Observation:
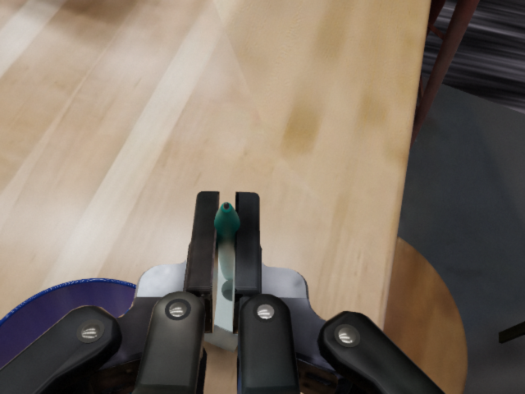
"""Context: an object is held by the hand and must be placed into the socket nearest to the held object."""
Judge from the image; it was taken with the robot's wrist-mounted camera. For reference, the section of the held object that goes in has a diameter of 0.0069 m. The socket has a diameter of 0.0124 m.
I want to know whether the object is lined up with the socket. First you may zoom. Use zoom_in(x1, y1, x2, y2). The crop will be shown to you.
zoom_in(190, 220, 290, 320)
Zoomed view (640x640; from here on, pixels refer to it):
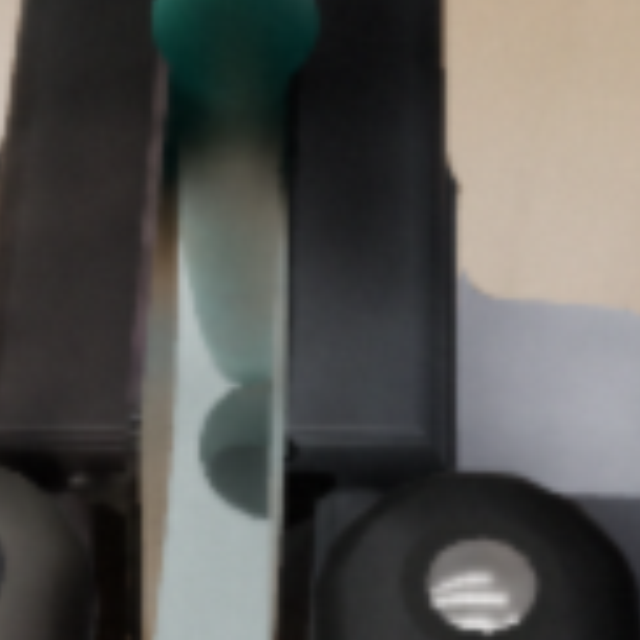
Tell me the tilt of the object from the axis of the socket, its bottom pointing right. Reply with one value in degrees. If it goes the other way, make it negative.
1.8
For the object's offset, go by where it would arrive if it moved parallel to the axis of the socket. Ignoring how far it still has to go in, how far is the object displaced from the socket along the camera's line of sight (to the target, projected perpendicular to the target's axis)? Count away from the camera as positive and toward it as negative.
+4.1 mm
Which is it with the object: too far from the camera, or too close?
Too far from the camera, 4.1 mm.
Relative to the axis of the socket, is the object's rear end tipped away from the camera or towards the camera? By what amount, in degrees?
towards, 16.1°
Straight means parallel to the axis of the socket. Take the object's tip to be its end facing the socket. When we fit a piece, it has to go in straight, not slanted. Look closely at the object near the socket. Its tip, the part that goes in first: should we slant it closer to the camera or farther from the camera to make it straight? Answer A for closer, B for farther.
A
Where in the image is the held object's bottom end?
[247, 350]
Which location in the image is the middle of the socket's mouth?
[272, 448]
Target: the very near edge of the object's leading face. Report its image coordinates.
[236, 385]
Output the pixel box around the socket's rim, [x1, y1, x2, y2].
[199, 379, 344, 519]
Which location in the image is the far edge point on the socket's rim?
[292, 382]
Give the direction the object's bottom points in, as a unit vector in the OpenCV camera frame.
[-0.06, 0.28, 0.96]
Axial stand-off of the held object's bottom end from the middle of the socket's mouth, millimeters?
8.7 mm
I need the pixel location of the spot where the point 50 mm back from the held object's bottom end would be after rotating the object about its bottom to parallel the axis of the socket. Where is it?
[327, 81]
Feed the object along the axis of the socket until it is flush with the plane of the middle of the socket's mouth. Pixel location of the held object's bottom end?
[235, 388]
